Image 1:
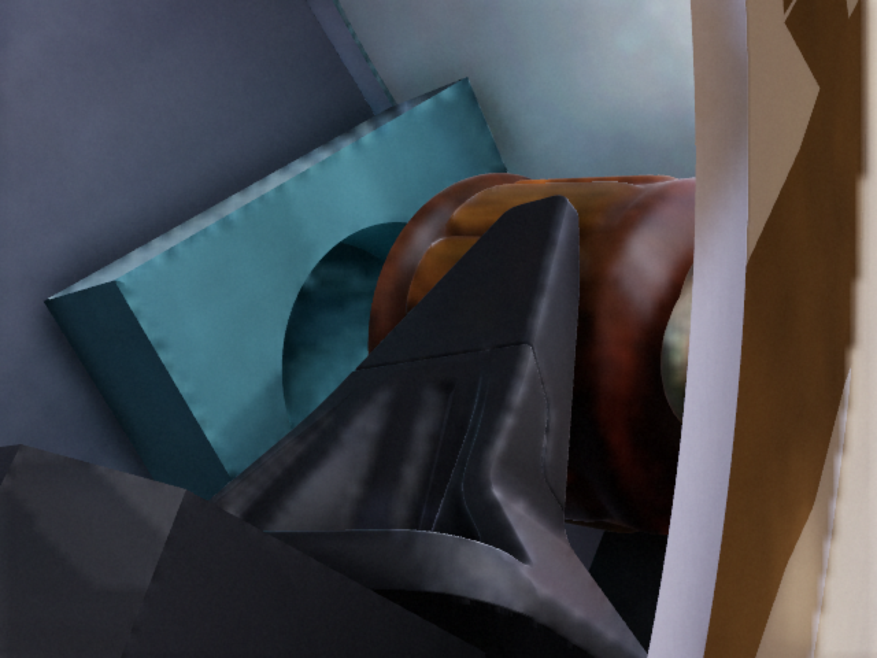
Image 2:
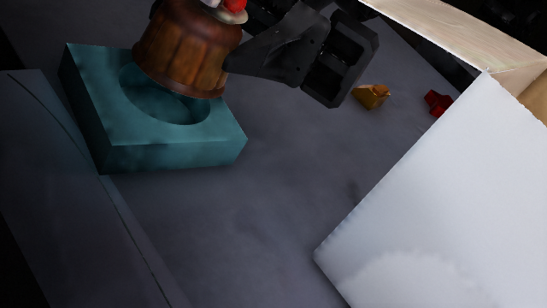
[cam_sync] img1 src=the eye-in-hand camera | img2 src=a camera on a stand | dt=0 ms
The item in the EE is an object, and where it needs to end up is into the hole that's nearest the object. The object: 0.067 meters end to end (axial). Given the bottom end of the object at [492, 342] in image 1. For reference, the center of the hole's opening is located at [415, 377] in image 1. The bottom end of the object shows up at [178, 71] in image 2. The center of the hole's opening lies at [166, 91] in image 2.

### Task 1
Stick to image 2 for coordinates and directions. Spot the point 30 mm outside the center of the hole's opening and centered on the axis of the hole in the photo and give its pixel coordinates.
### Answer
[182, 57]

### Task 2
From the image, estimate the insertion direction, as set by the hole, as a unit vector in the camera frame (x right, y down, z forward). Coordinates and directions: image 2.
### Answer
[-0.48, 0.67, 0.57]

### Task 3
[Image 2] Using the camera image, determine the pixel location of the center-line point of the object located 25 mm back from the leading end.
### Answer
[193, 39]

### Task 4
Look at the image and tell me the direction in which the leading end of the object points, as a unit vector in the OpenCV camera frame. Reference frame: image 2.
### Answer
[-0.47, 0.75, 0.46]

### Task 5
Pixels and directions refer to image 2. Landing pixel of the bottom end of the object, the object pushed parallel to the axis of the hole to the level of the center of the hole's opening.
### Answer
[166, 96]

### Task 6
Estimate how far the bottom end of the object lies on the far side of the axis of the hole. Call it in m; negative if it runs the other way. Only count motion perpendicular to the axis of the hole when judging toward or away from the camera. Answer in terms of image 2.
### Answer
-0.0049

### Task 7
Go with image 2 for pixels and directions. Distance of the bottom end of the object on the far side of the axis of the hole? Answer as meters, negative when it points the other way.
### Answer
-0.0049

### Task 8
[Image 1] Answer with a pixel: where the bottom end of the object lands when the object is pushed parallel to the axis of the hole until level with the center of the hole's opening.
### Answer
[410, 352]

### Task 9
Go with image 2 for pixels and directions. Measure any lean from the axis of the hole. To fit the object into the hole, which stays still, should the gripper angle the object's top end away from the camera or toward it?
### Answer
Angle the top end 8 degrees toward the camera.

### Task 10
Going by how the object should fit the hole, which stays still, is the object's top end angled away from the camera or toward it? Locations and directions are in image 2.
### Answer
The top end is angled 8 degrees away from the camera.

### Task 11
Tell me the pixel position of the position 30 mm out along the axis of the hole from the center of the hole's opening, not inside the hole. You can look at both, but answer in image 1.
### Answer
[530, 366]
